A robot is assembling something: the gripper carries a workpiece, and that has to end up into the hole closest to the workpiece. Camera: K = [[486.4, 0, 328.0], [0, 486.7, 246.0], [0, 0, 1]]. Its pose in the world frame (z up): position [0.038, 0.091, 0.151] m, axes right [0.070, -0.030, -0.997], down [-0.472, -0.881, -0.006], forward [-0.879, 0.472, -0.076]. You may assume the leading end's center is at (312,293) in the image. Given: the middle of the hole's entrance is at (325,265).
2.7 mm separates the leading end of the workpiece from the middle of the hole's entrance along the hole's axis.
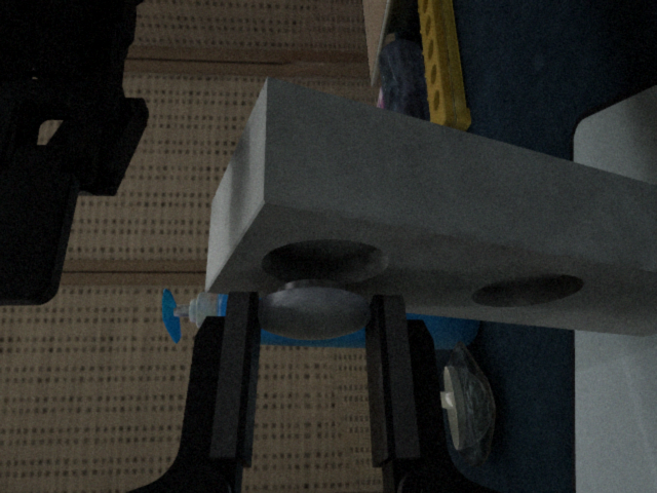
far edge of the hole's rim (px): (324,285)
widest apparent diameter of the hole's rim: 127 px
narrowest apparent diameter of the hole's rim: 46 px
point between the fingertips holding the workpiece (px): (314,330)
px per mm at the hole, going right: 4.1
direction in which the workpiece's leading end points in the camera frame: [-0.02, -0.89, 0.46]
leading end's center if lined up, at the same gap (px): (325,275)
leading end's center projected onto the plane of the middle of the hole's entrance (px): (312,283)
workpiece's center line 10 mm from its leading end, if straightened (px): (313,330)
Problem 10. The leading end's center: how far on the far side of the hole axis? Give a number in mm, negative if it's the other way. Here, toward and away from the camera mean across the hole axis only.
+14
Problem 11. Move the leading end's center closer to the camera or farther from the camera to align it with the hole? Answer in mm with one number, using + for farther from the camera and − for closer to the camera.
-14
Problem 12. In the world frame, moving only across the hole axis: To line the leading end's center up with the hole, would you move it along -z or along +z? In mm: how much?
2 mm -z
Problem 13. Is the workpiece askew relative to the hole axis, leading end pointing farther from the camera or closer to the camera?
farther
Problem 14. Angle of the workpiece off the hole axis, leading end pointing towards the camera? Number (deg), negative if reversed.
-4
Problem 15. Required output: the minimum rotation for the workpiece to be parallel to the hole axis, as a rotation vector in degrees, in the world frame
[1, 0, -4]
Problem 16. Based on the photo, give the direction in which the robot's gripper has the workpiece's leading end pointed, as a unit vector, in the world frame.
[0.02, 1.00, -0.01]
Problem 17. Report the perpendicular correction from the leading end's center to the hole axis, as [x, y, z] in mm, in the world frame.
[13.7, -1.1, -2.4]
